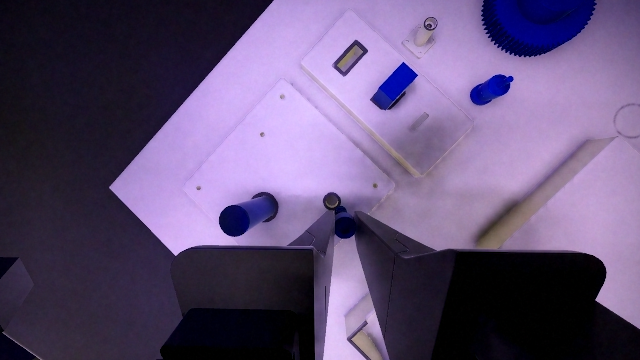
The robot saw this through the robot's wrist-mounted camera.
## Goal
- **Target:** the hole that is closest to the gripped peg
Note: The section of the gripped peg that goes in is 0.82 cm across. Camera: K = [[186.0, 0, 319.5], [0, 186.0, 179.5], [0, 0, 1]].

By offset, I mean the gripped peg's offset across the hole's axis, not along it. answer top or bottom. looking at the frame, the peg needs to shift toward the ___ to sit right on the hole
top

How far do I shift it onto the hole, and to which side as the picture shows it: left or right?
5.9 mm to the left

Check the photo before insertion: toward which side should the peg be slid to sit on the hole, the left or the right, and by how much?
The left, 5.9 mm

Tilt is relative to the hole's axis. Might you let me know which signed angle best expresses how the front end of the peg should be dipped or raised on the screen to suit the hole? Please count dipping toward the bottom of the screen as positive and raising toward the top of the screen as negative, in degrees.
+8°

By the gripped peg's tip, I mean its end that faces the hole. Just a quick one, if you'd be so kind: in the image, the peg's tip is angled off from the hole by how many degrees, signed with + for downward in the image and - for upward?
-8°

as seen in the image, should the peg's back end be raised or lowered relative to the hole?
it should be raised.
